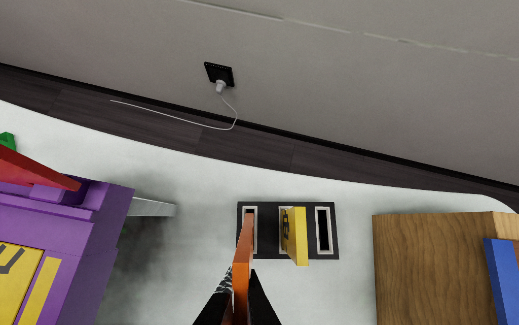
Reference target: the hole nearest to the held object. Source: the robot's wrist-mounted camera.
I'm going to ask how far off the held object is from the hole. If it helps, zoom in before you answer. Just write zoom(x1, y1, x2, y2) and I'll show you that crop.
zoom(150, 145, 330, 325)
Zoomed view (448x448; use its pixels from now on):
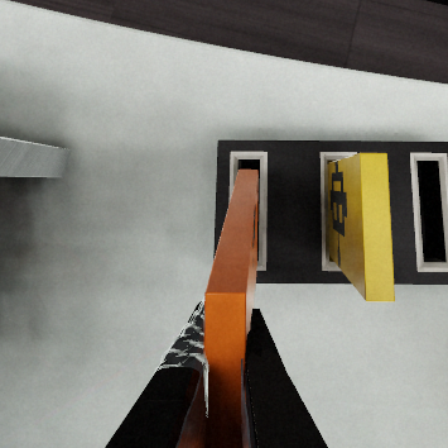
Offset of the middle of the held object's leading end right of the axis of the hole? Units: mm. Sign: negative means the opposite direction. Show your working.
Leading end at (247, 218), hole at (247, 209)
Gap along the axis ≈ 9.6 mm
Pushed straight in, it lands at (248, 216)
Its miss has a component of 0.9 px right
Scale that way ≈ 2.72 px/mm
Offset = 0.9 / 2.72 = 0.3 mm
Final answer: +0.3
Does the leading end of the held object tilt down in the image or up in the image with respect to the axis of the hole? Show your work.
Leading end at (247, 218)
50 mm back along its center line: (239, 283)
If it were straight, that would be at (238, 232)
The difference has a component of 51.5 px down in the image
At about 4.32 px/mm, that's 51.5 / 4.32 = 11.9 mm
Its back end leans asin(11.9 / 50) = 14° that way, so its leading end points up in the image
Final answer: Up
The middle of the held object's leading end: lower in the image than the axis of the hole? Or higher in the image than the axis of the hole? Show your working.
Leading end at (247, 218), hole at (247, 209)
Gap along the axis ≈ 9.6 mm
Pushed straight in, it lands at (248, 216)
Its miss has a component of 7.5 px down in the image
Scale that way ≈ 2.88 px/mm
Offset = 7.5 / 2.88 = 2.6 mm
Final answer: Lower
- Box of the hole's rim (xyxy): [231, 156, 263, 264]
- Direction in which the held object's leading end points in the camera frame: [-0.01, 0.03, 1.00]
